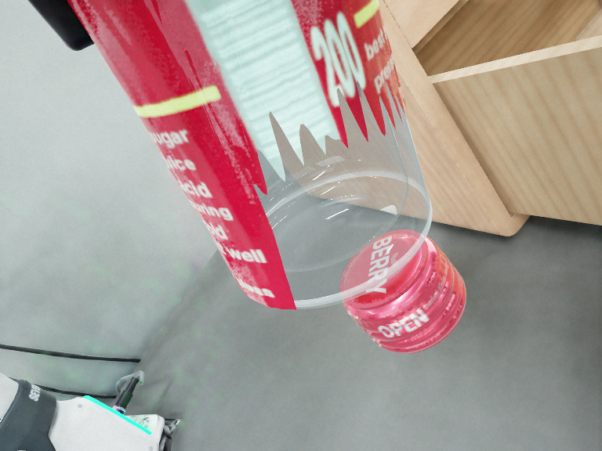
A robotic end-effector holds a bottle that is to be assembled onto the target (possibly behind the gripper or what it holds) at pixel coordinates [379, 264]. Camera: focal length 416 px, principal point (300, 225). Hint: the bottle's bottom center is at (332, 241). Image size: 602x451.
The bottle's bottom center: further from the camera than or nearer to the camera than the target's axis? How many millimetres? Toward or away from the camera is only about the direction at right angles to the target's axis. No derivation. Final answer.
12.6 mm further

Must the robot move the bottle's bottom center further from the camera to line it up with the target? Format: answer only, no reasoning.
No

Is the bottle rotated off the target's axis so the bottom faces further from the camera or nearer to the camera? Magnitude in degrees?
8° further

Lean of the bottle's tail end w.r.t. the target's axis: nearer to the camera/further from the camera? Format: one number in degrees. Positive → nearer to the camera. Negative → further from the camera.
+8

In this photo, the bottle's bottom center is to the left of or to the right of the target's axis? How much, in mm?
5.1 mm left

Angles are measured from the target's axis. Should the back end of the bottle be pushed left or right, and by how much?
Left, 15°

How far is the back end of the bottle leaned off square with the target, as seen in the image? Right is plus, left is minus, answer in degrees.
15°

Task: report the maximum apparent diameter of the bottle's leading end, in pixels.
189

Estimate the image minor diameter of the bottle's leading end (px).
111

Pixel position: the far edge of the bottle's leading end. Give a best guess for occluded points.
(306, 203)

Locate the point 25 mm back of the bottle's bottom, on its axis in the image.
(299, 161)

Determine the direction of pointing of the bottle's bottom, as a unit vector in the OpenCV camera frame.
[0.36, 0.77, 0.52]

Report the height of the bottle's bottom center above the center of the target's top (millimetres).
6.5

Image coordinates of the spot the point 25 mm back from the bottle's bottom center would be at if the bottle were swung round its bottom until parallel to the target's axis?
(273, 173)

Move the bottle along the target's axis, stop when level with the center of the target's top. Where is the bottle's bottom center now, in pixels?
(346, 256)

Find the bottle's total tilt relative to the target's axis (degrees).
17
